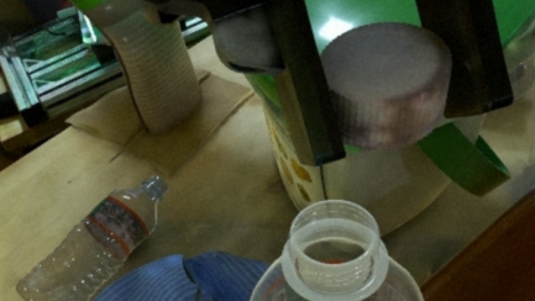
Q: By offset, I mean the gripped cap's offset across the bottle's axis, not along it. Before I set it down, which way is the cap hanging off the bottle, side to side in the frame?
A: Right
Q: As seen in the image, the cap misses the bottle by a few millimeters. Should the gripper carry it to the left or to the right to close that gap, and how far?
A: To the left, 10.4 mm
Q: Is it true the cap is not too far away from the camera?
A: No
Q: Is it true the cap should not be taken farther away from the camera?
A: Yes
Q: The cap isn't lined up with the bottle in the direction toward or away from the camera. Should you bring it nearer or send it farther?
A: Nearer
